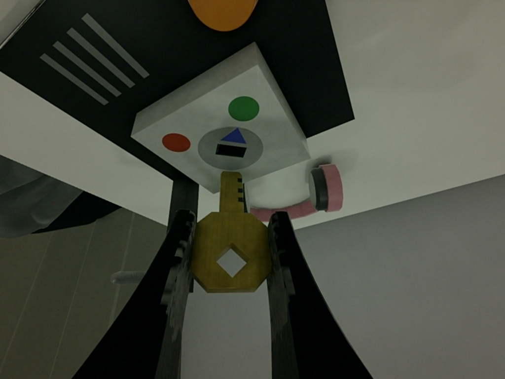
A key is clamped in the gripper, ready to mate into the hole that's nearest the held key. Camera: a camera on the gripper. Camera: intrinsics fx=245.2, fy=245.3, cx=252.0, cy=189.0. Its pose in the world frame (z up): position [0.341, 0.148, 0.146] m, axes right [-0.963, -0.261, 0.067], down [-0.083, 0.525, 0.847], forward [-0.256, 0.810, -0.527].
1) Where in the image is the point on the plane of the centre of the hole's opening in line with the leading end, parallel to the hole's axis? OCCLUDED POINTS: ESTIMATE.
(230, 161)

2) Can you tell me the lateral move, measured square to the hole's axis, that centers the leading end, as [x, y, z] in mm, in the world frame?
[1.4, -7.8, 0.0]

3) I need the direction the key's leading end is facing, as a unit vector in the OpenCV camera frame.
[-0.06, -0.77, 0.63]

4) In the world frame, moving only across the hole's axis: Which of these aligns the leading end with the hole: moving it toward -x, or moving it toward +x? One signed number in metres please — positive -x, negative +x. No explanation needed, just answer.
-0.001

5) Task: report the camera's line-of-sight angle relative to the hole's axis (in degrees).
49.1 deg

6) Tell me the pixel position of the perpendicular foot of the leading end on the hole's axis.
(231, 162)

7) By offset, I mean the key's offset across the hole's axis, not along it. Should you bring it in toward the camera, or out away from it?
In toward the camera

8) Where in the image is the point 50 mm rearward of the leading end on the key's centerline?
(231, 278)

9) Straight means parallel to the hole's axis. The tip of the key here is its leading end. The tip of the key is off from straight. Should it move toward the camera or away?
toward

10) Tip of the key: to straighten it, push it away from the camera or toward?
Toward

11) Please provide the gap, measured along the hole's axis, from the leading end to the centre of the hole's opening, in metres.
0.006 m

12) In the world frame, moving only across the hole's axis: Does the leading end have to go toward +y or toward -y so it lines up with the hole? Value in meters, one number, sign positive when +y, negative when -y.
-0.008

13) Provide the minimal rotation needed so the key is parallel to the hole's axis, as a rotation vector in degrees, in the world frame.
[-7, -2, 0]

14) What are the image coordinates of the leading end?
(230, 172)

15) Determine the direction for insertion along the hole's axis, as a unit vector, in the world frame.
[0.00, 0.00, -1.00]

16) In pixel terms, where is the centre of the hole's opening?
(230, 151)

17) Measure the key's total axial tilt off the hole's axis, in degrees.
7.3 deg
